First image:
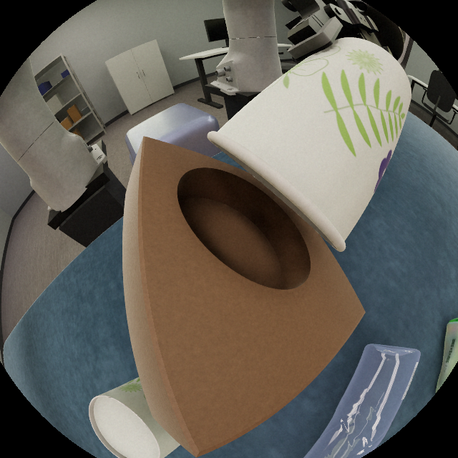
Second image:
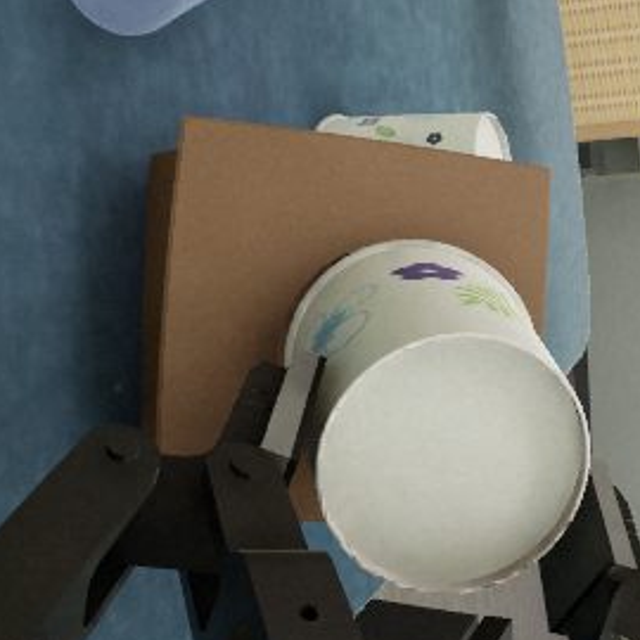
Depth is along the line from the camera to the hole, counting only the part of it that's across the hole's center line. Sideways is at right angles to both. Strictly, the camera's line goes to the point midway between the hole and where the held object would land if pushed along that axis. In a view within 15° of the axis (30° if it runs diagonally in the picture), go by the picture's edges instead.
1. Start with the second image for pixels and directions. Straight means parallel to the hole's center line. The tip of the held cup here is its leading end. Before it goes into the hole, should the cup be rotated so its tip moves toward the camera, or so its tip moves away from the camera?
It should be rotated so its tip moves toward the camera.
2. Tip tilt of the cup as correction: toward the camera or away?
As correction, the tip should be tilted 11.6° toward the camera.
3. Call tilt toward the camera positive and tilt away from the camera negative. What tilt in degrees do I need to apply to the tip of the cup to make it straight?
+11.6°
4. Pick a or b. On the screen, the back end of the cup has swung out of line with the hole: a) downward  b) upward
a
